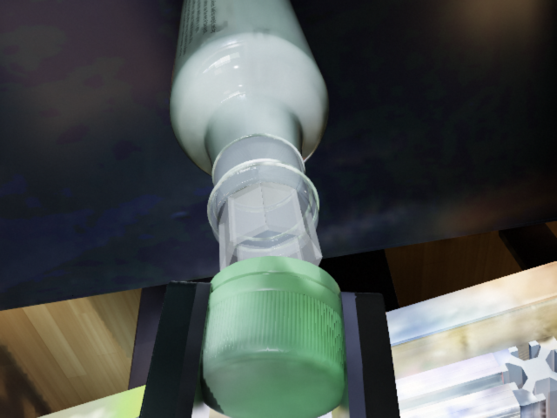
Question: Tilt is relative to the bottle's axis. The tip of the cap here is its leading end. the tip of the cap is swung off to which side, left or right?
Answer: right

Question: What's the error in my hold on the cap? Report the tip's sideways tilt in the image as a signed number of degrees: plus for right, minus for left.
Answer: 8°

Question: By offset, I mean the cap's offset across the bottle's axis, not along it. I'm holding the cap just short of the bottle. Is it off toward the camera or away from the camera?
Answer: It's off toward the camera.

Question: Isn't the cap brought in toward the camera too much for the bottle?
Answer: Yes

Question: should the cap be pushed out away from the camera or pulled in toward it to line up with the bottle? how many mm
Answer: pushed out away from the camera, 0.6 mm

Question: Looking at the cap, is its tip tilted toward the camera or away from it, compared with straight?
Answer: toward
